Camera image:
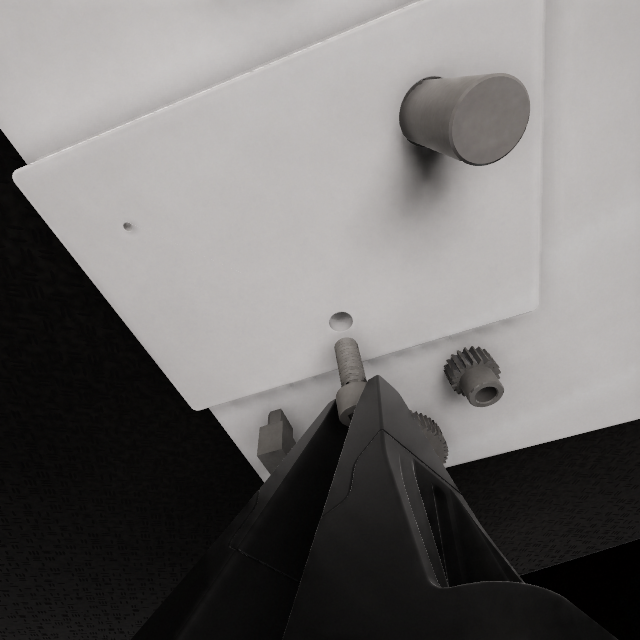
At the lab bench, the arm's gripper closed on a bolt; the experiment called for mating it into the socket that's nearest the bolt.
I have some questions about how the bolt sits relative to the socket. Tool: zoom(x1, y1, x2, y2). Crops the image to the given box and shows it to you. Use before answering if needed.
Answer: zoom(270, 270, 410, 410)
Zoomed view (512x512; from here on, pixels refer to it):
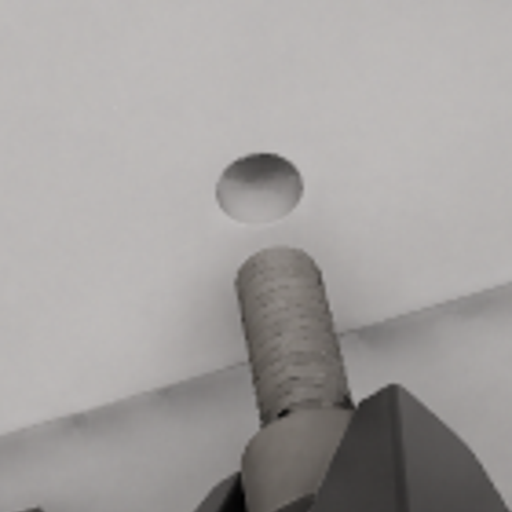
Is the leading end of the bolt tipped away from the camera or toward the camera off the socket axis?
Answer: toward
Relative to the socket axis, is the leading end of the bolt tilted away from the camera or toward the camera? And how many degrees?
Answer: 10° toward
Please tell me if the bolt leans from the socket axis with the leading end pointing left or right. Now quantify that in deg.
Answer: 0°
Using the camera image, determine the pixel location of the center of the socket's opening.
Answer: (259, 190)
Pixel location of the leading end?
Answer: (277, 276)
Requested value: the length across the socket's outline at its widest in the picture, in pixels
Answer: 86
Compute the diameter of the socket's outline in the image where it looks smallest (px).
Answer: 70
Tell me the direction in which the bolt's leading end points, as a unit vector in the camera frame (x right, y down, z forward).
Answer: [-0.10, -0.67, 0.73]
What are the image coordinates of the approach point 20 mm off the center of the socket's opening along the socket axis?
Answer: (284, 309)
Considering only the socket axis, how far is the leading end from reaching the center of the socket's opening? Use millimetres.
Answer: 14.9 mm
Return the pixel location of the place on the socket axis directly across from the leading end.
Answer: (277, 276)
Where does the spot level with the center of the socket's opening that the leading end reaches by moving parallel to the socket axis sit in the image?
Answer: (259, 191)
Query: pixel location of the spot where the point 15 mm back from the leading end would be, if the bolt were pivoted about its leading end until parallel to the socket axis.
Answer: (299, 382)
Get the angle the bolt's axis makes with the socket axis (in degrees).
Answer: 10
